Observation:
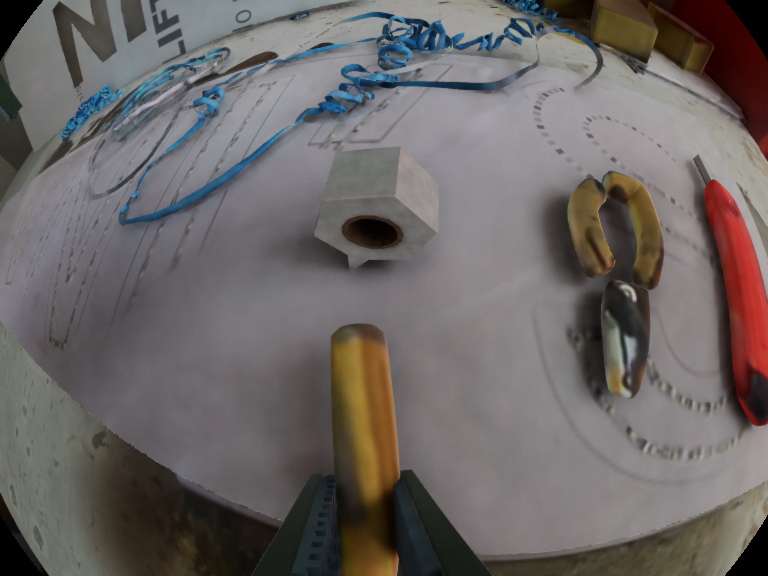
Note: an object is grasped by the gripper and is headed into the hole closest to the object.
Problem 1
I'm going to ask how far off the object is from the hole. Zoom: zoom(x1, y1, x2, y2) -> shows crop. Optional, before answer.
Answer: zoom(100, 80, 530, 510)
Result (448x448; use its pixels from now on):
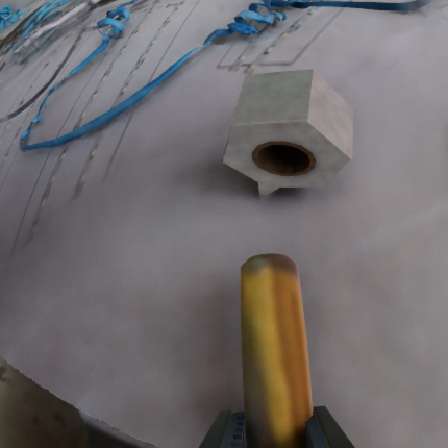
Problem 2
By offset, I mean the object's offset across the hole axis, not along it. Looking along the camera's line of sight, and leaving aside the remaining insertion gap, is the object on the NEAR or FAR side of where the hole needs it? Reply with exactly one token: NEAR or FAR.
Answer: NEAR
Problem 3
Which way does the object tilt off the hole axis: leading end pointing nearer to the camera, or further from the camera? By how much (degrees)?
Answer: Nearer, 1°
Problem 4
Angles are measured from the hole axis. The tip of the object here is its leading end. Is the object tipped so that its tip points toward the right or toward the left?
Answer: Its tip points toward the left.
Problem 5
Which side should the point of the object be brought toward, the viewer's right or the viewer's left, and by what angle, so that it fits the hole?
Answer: The viewer's right, 8°
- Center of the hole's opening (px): (283, 160)
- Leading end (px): (269, 257)
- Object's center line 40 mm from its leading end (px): (272, 402)
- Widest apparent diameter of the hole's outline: 53 px
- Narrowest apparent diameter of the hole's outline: 28 px
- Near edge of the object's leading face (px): (270, 251)
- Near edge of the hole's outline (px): (285, 144)
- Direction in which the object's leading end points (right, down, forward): [-0.03, -0.94, 0.35]
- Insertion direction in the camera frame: [0.10, -0.92, 0.38]
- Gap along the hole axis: 33.5 mm
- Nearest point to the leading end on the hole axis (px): (269, 259)
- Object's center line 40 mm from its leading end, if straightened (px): (252, 401)
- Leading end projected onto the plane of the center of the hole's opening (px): (283, 155)
